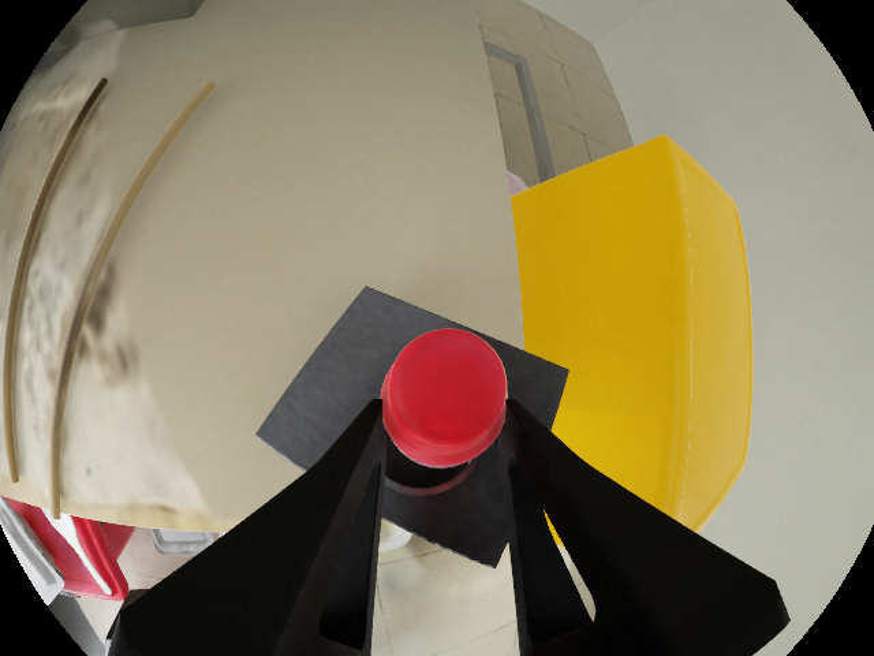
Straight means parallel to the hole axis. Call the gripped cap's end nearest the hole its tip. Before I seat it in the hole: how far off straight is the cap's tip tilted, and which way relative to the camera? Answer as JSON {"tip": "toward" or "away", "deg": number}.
{"tip": "away", "deg": 8}

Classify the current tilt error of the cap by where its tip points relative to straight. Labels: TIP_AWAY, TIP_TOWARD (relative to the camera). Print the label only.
TIP_AWAY

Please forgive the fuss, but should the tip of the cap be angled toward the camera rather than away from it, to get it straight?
Yes

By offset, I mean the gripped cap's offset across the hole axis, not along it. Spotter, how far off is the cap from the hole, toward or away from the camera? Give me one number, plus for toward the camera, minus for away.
-5.3 mm

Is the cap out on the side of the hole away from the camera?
Yes

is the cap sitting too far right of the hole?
yes

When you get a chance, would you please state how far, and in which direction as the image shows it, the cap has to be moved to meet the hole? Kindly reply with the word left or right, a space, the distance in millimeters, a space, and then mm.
left 5.6 mm

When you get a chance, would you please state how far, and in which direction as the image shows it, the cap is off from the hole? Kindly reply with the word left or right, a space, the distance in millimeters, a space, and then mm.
right 5.6 mm
